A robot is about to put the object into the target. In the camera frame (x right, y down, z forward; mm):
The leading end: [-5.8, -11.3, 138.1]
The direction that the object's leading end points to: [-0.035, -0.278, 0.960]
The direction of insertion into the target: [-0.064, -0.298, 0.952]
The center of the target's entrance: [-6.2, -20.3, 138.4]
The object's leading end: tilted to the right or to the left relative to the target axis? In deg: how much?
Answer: 2° right
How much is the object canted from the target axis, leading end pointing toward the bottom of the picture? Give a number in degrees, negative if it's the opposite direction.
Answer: 1
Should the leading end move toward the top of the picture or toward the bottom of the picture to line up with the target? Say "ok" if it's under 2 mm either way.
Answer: Up
